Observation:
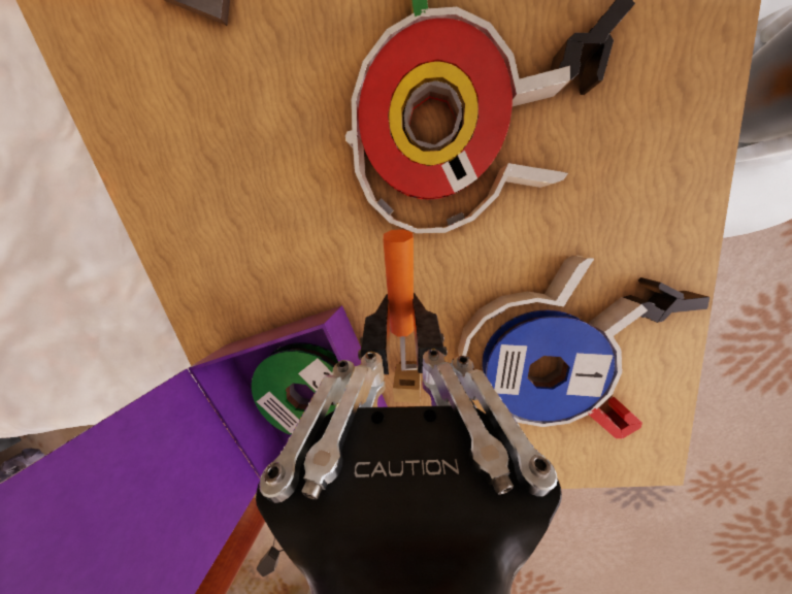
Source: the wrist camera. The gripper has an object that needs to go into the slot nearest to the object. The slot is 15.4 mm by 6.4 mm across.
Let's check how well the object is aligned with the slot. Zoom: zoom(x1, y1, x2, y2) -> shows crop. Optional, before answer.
zoom(340, 300, 450, 410)
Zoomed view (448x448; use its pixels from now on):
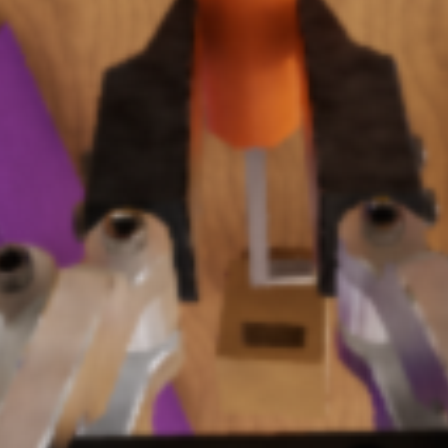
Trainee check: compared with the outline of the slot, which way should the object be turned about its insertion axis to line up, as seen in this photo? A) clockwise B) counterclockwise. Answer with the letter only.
A
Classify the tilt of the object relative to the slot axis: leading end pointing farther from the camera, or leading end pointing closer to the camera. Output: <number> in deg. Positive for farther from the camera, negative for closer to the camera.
2
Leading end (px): (282, 275)
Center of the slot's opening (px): (272, 335)
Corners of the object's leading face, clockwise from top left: (249, 267), (313, 264), (315, 284), (250, 287)
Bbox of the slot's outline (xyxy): [238, 321, 306, 349]
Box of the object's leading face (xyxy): [249, 264, 315, 287]
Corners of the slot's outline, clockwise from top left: (241, 321), (306, 325), (305, 349), (238, 345)
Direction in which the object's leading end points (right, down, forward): [0.05, 0.79, 0.62]
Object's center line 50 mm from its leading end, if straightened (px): (275, 106)
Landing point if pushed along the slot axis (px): (285, 346)
